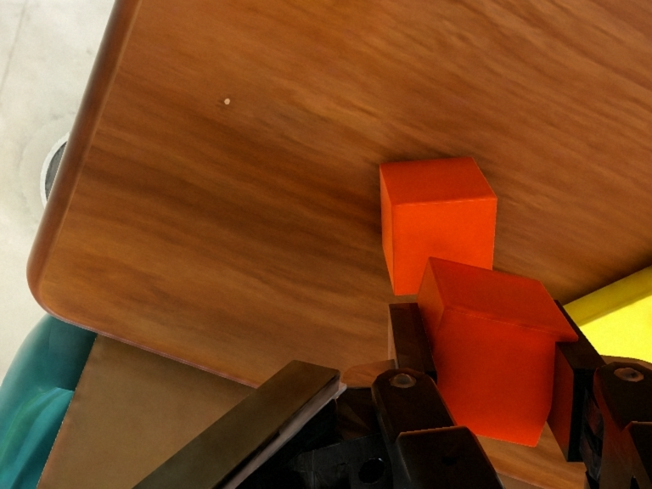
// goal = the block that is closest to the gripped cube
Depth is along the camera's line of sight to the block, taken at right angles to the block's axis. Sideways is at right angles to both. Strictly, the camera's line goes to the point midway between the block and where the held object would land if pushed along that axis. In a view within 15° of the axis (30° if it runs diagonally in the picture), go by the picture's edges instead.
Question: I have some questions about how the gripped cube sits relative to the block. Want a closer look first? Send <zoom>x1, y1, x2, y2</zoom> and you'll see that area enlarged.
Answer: <zoom>250, 89, 650, 489</zoom>
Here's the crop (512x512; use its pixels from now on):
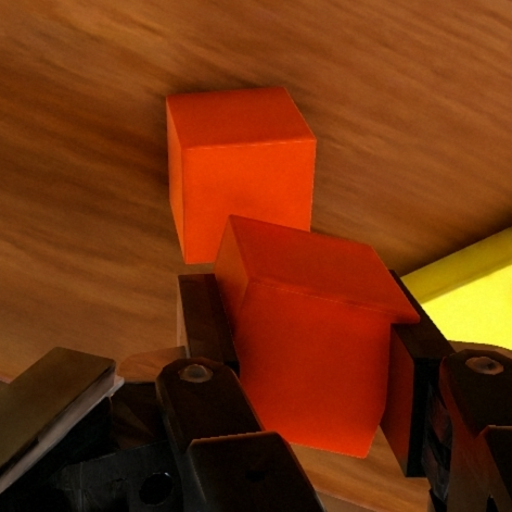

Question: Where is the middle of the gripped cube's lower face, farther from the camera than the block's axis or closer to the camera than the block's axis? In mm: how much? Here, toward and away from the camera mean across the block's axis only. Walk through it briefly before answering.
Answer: Leading end at [279, 293], block at [248, 204]
Gap along the axis ≈ 22.8 mm
Pushed straight on, it lands at [256, 234]
Its miss has a component of 31.3 px farther from the camera
Scale that way ≈ 3.82 px/mm
Offset = 31.3 / 3.82 = 8.2 mm
=> 8.2 mm farther

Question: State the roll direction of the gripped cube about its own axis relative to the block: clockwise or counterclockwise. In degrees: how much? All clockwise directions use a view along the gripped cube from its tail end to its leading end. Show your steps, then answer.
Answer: Across its leading end, its midline runs from [209, 277] to [349, 308]
Matched to the block, that would run from [206, 297] to [353, 289]
So it's rolled about 17° clockwise
=> 17° clockwise

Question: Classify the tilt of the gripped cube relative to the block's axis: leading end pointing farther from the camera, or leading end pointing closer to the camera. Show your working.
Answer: If it were straight, the gripped cube would be seen about 38° from end-on
It's seen about 28° from end-on
Its tail end leans 38 - 28 = 10° closer to the camera, so its leading end points farther from the camera
=> Farther

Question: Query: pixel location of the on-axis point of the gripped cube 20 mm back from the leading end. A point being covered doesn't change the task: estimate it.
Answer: [298, 342]

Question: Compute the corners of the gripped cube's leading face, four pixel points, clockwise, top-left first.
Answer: [228, 212], [373, 244], [327, 369], [190, 339]

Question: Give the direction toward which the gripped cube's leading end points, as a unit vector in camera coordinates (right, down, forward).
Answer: [0.03, -0.34, 0.94]

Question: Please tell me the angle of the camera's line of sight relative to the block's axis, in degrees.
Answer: 32

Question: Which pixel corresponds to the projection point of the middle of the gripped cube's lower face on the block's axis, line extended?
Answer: [270, 261]
